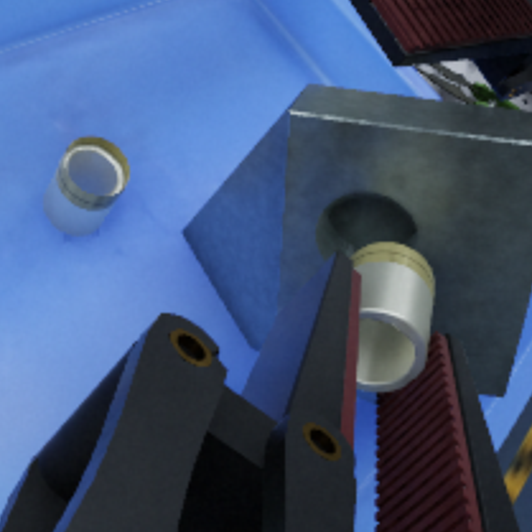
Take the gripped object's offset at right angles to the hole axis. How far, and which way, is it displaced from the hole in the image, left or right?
7.9 mm right
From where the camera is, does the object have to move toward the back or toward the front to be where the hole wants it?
front
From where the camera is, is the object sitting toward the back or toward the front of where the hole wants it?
back
